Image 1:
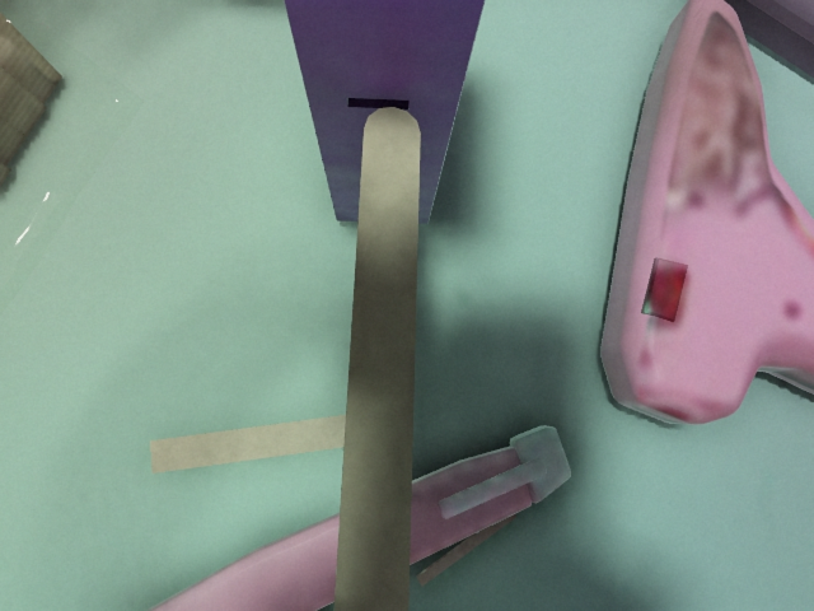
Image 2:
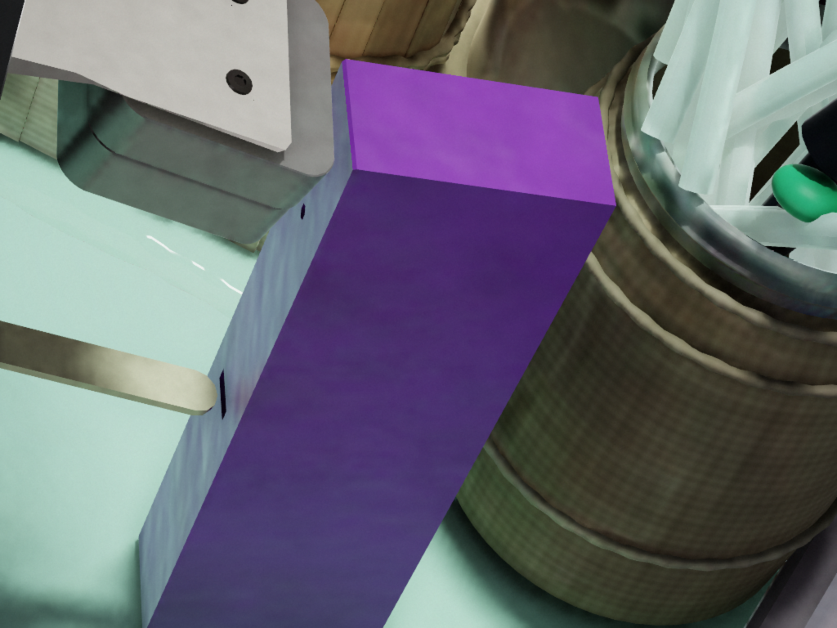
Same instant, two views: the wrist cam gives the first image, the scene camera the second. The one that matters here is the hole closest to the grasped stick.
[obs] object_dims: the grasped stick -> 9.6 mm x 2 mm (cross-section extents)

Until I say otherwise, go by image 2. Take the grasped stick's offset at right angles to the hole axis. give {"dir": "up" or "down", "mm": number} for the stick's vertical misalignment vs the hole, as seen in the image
{"dir": "down", "mm": 1}
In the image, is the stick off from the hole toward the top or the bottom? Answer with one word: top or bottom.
bottom
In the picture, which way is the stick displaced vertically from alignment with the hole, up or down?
Down
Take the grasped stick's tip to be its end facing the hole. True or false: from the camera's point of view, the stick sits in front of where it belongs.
True
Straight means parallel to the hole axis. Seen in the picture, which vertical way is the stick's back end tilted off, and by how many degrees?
Up, 7°
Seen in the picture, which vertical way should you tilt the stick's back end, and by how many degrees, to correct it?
Down, 7°
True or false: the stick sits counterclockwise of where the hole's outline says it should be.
False.
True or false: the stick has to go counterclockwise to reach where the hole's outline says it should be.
True.
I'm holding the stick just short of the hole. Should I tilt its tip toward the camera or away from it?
Toward the camera.
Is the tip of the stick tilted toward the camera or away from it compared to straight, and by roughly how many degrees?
Away from the camera, 8°
